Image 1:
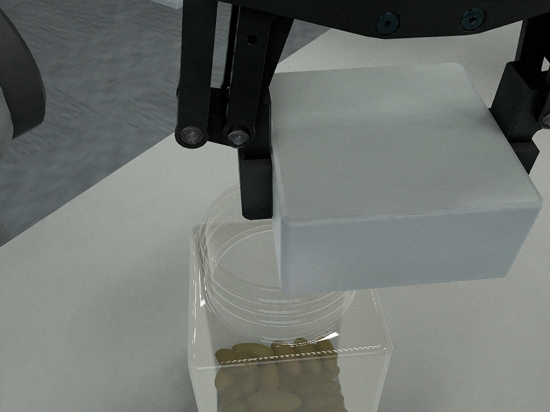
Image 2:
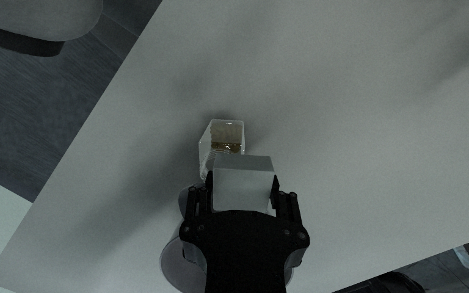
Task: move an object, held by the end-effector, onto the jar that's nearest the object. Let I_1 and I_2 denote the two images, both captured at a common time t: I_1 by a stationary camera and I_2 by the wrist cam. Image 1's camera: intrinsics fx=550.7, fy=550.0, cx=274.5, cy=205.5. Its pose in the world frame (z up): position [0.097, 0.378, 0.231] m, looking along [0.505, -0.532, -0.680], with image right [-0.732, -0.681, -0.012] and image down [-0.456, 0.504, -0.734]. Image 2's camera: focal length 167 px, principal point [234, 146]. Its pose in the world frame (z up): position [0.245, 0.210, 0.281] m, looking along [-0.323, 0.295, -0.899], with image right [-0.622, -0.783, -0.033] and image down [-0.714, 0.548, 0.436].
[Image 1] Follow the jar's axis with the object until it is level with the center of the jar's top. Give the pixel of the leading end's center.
[370, 214]

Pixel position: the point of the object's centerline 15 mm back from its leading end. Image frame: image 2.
[241, 185]

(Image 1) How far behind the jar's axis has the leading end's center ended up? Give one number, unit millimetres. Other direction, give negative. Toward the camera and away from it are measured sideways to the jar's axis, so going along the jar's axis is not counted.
7.3

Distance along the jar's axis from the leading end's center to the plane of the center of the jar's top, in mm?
4.4 mm

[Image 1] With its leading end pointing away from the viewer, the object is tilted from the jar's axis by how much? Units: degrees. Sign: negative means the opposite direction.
4

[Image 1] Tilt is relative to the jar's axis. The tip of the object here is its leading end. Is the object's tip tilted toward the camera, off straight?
No.

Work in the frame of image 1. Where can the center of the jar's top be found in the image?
[281, 225]

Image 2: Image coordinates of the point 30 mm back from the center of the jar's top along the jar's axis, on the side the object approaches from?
[215, 191]

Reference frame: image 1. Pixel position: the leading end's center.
[372, 203]

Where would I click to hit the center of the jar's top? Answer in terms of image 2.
[219, 173]

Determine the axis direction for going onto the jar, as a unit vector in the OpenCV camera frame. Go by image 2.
[0.03, -0.44, 0.90]

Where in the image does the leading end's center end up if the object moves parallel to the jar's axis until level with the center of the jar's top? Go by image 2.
[241, 173]

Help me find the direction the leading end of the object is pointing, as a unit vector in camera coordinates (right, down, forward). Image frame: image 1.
[0.00, 0.69, 0.72]

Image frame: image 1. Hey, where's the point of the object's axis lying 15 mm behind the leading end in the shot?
[379, 162]

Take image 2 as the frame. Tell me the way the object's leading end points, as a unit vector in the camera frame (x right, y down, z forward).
[0.03, -0.49, 0.87]

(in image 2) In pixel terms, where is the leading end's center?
[241, 175]

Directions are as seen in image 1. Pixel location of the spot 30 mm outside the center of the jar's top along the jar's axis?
[280, 137]

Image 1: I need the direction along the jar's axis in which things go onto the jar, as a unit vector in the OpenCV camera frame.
[0.01, 0.73, 0.68]
